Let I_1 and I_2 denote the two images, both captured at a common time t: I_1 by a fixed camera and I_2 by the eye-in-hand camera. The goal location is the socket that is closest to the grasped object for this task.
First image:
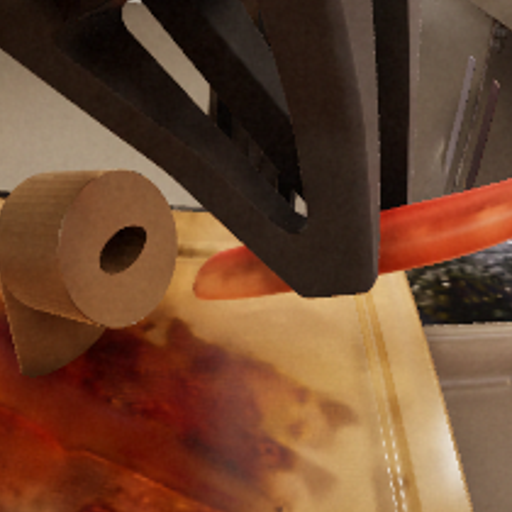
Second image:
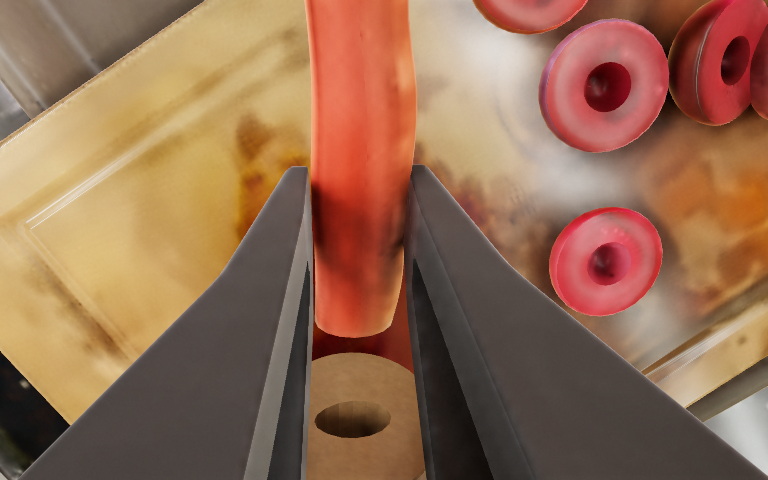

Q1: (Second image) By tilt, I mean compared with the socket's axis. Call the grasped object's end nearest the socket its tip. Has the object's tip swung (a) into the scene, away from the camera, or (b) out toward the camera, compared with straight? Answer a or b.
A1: a
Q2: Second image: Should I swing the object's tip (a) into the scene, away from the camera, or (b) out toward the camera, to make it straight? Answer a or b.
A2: b
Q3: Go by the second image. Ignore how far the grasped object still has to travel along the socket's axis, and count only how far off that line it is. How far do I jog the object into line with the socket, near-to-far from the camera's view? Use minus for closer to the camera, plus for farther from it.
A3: -5.1 mm
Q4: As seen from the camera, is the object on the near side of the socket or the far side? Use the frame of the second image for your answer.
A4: far
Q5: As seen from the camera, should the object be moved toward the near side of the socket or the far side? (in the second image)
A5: near
